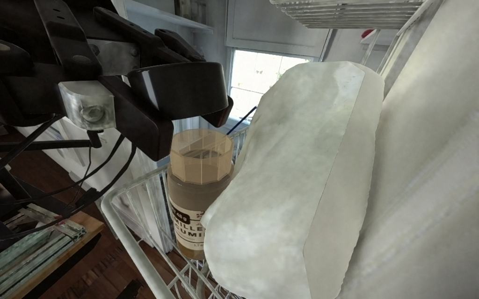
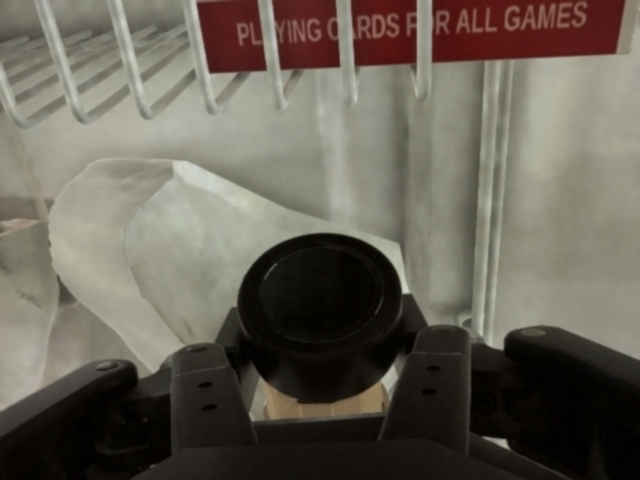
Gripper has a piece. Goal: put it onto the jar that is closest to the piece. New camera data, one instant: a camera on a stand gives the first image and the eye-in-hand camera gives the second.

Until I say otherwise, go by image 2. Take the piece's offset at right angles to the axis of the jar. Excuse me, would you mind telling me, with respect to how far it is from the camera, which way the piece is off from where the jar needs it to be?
Too near the camera
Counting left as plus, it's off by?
-1.9 mm
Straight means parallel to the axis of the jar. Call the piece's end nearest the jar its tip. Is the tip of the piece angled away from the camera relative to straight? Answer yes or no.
yes
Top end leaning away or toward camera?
toward
